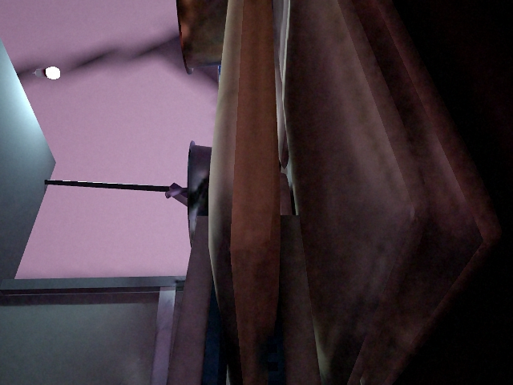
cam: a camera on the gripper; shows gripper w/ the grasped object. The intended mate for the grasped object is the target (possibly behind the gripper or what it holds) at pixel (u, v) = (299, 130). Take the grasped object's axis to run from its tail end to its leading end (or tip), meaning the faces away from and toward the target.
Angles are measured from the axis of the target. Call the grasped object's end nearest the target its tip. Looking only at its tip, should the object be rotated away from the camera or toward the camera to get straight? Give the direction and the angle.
Away from the camera, 3°

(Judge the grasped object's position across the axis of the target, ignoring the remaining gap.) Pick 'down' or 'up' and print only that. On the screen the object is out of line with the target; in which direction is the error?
down

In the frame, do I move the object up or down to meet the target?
up
